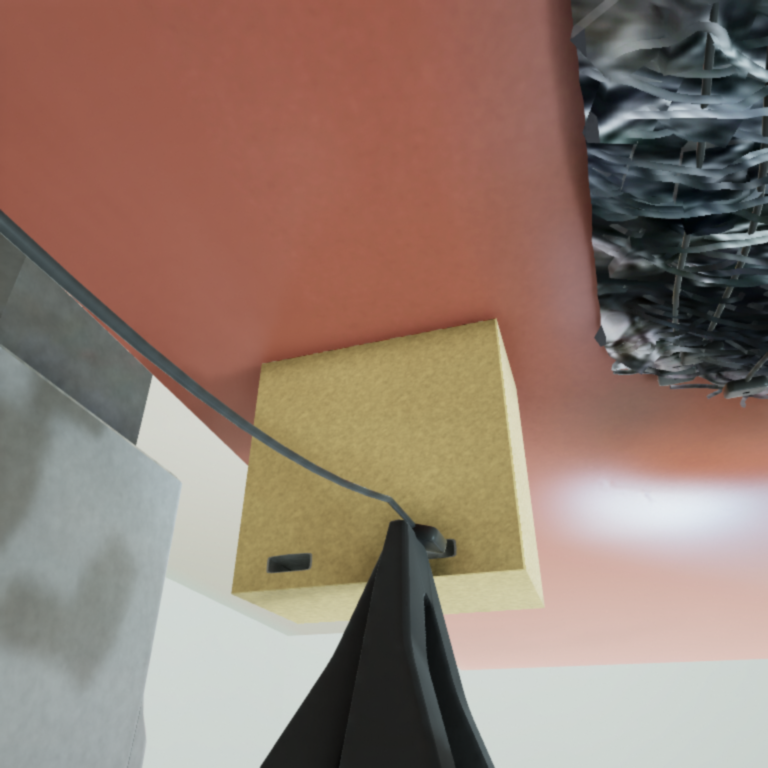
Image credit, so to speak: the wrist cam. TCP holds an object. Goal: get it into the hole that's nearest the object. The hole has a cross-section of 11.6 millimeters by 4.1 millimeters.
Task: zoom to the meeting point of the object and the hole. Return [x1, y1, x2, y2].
[380, 460, 500, 580]
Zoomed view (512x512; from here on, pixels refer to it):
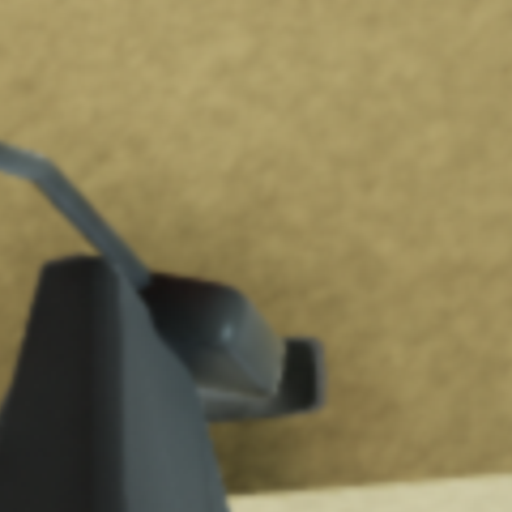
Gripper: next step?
Roll the object 15.5° counterclockwise, as seen from its back end. Then push it straight in.
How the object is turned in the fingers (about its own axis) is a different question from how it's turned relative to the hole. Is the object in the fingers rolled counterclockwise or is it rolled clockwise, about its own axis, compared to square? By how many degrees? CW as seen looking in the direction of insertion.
17.0° clockwise
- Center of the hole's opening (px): (214, 382)
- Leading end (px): (192, 359)
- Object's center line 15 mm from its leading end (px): (110, 272)
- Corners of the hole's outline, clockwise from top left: (113, 355), (314, 335), (318, 409), (114, 428)
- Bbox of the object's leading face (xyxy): [93, 312, 294, 407]
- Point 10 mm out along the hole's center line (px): (165, 327)
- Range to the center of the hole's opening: 15.0 cm
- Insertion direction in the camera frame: [0.32, 0.51, 0.80]
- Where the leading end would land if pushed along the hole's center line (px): (211, 380)
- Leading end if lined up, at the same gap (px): (195, 360)
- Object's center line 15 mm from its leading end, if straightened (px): (113, 269)
